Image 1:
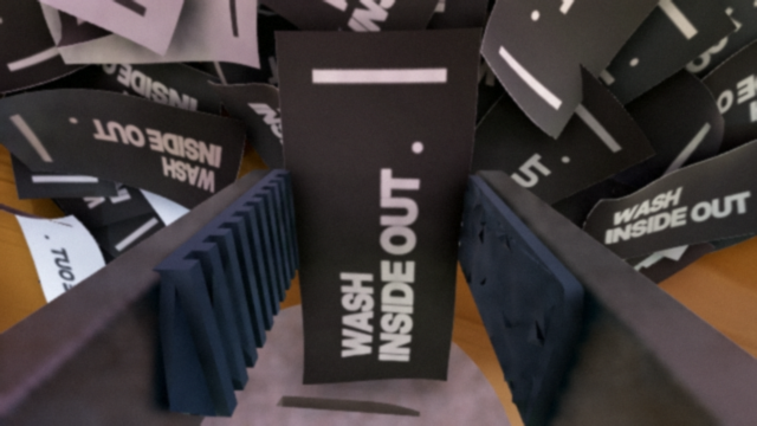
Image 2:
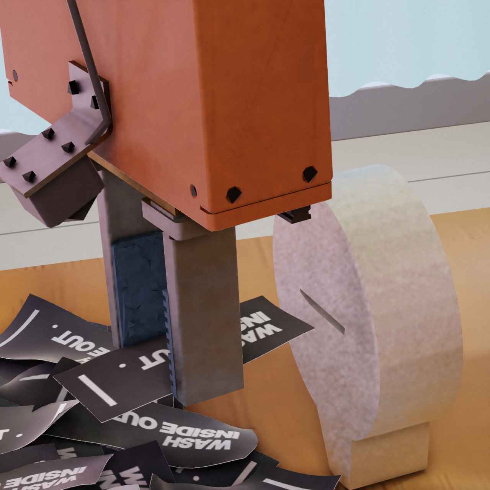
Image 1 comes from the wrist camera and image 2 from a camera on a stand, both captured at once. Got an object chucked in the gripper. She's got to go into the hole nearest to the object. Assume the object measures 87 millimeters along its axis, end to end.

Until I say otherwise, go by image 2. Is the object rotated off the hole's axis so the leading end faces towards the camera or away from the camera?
Away
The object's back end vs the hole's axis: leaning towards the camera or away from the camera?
Towards
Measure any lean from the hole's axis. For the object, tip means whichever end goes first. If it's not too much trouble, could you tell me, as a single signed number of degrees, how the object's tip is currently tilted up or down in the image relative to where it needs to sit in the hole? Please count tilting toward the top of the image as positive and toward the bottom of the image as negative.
+7.4°
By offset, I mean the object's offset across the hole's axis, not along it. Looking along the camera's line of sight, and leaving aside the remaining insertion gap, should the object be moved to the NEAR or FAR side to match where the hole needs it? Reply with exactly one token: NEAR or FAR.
NEAR
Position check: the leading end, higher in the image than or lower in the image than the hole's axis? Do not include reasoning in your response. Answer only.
Higher
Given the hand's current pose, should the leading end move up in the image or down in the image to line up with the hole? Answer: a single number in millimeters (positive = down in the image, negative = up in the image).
2.5
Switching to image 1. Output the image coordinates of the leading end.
(375, 382)
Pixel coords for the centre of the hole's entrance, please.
(349, 405)
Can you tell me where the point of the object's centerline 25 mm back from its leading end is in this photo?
(375, 305)
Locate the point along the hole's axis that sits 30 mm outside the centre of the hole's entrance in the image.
(361, 324)
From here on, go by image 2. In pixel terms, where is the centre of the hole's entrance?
(322, 312)
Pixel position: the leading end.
(290, 313)
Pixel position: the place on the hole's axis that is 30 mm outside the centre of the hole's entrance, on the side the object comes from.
(245, 331)
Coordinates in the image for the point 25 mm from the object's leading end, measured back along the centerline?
(231, 337)
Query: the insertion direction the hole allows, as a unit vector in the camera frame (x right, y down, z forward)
[0.93, -0.22, 0.30]
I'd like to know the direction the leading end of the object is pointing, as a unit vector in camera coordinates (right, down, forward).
[0.86, -0.33, 0.38]
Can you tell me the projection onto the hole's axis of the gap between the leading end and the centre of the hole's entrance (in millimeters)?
9.9
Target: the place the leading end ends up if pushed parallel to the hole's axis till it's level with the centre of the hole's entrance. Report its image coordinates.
(315, 306)
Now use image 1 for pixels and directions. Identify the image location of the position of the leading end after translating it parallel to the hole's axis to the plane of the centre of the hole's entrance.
(370, 406)
